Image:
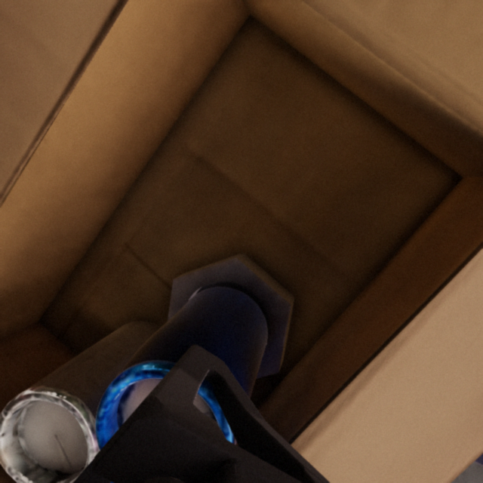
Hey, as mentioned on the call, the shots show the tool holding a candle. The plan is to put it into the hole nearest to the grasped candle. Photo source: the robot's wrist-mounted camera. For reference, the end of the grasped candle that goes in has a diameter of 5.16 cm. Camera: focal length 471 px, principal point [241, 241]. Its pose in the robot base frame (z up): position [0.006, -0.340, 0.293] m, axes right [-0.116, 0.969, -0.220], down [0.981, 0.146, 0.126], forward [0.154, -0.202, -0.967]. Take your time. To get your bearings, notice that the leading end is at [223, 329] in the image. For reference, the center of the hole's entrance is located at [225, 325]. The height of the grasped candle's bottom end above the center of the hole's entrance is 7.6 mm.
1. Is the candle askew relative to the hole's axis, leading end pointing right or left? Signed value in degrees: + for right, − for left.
-3.2
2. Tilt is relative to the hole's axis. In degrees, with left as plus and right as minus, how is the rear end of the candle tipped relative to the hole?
-3.2°
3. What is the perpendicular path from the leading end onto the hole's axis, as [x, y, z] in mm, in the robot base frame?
[0.5, -1.1, 0.0]
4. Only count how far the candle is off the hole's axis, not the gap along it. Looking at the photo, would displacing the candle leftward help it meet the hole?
Yes
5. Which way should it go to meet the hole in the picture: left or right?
Left
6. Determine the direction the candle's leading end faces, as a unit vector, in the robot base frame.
[-0.03, -0.06, -1.00]
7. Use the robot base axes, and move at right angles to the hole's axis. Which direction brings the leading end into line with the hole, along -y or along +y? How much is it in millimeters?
1.1 mm -y
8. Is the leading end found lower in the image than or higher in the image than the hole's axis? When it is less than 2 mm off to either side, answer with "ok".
ok
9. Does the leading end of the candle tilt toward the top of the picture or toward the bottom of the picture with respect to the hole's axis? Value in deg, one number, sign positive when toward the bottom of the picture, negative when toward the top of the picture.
-2.3
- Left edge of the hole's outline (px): [182, 322]
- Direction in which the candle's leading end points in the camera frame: [0.16, -0.17, 0.97]
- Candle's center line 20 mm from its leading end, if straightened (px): [214, 340]
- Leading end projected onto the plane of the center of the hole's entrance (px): [226, 325]
